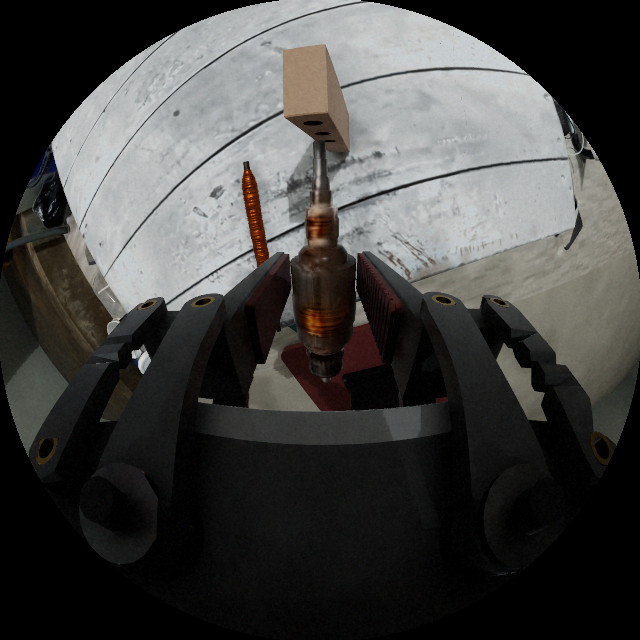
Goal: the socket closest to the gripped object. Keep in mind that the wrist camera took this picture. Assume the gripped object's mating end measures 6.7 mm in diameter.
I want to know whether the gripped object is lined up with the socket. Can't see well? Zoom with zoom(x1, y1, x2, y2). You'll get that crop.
zoom(260, 90, 360, 190)
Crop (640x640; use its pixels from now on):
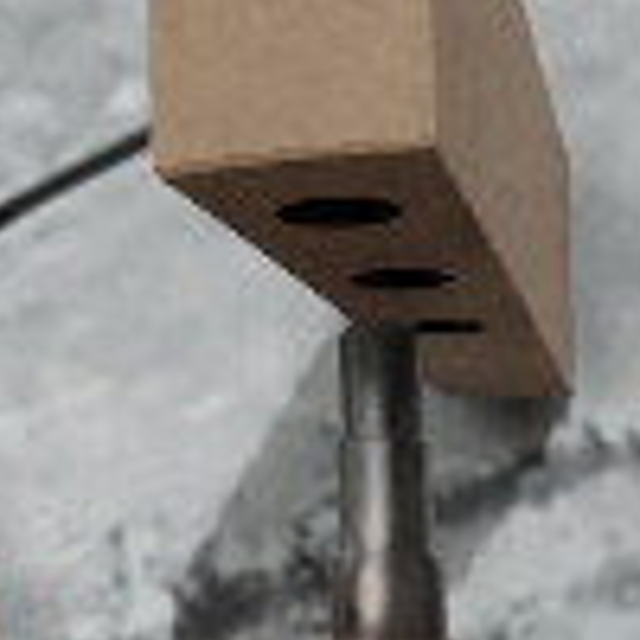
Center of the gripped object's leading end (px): [379, 328]
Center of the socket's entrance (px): [401, 279]
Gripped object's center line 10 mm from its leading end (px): [383, 455]
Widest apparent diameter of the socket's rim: 105 px
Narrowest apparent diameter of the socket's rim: 21 px
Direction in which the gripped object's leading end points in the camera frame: [-0.03, -0.83, -0.56]
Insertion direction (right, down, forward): [-0.03, -0.82, -0.57]
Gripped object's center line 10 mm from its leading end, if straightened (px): [382, 456]
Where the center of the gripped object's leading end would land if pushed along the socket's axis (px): [377, 267]
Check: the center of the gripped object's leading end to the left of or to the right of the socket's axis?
Left
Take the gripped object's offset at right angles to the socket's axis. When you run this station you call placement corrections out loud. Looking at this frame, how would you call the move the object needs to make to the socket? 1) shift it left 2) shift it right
2
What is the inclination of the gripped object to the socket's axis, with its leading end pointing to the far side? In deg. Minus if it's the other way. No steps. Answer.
1
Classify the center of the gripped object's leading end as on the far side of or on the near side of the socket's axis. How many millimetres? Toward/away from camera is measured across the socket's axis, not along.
Hard to tell from this view: somewhere between 12 mm to the near side and 2 mm to the near side. A closer look or another angle would help.
